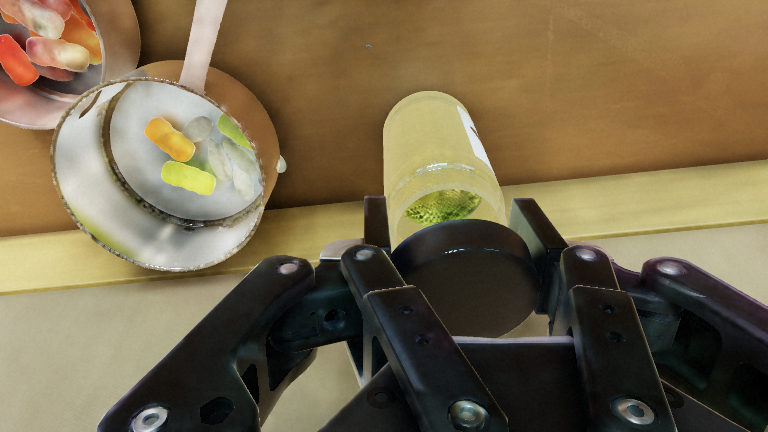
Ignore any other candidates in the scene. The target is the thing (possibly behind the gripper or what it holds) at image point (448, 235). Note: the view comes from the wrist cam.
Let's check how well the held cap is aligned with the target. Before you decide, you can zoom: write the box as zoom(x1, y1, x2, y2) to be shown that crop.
zoom(320, 130, 550, 360)
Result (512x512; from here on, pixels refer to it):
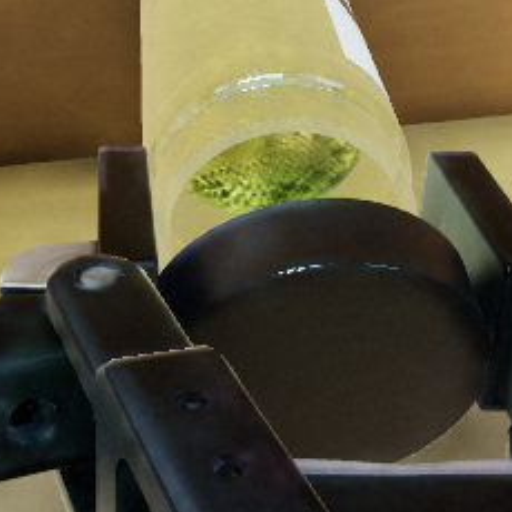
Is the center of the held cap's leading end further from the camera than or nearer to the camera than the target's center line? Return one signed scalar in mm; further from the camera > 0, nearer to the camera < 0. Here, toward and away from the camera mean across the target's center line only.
+3
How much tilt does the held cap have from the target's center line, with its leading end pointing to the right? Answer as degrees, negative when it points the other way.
-1
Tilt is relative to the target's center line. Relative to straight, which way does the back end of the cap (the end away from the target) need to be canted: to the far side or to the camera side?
Camera side
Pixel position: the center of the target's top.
(285, 235)
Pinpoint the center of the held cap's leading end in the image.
(304, 316)
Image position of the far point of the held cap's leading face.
(323, 412)
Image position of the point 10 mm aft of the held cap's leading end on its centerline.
(317, 375)
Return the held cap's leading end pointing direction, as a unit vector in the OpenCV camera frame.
[-0.06, -0.67, 0.74]
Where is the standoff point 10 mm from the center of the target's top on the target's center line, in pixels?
(293, 275)
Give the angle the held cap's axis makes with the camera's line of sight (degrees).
50
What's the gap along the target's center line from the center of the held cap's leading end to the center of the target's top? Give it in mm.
16 mm
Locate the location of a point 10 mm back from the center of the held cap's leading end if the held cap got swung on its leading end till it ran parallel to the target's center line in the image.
(314, 365)
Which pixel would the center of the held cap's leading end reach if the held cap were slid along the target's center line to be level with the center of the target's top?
(290, 250)
